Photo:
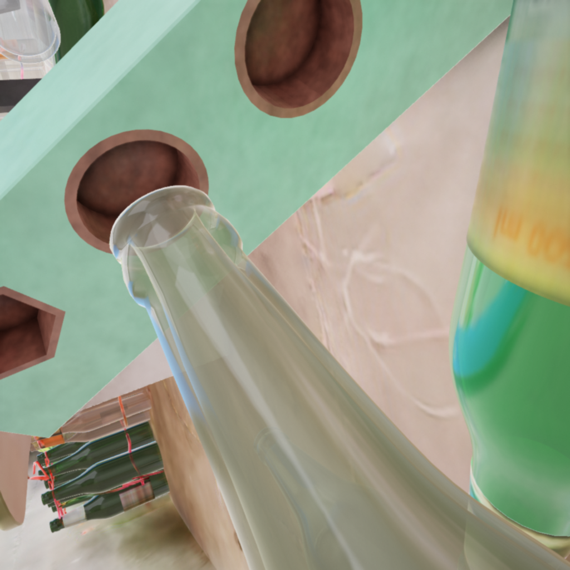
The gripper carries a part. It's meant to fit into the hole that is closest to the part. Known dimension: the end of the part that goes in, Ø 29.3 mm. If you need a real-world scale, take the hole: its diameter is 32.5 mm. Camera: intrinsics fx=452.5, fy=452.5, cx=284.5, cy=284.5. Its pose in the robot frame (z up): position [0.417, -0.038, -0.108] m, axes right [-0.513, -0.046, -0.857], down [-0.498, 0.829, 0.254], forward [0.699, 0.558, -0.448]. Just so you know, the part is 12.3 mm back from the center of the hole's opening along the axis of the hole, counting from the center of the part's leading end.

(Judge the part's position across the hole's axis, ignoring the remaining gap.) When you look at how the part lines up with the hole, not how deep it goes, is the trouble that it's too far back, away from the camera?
No

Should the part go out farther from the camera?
Yes

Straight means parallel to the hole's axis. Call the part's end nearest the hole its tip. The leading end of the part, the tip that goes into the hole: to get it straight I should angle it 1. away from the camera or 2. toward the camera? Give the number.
1

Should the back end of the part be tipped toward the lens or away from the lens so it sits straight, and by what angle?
Toward the lens, 19.9°

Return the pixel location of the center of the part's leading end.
(158, 220)

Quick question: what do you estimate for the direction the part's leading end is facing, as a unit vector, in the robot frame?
[0.87, -0.47, 0.14]

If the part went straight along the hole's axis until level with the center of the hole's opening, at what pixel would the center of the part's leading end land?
(143, 195)

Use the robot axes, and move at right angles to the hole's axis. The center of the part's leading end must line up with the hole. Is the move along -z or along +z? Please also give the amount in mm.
0 mm

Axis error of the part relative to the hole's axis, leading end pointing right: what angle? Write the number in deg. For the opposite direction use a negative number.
-0.8

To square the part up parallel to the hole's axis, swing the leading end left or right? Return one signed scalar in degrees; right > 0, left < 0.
0.8

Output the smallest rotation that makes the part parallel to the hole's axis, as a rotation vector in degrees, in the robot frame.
[1, 8, 18]

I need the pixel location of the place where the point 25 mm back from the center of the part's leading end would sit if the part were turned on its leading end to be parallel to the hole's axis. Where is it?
(197, 283)

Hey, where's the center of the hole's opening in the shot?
(142, 198)

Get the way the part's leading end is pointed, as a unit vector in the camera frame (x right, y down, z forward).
[-0.55, -0.79, 0.29]

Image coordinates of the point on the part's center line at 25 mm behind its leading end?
(208, 300)
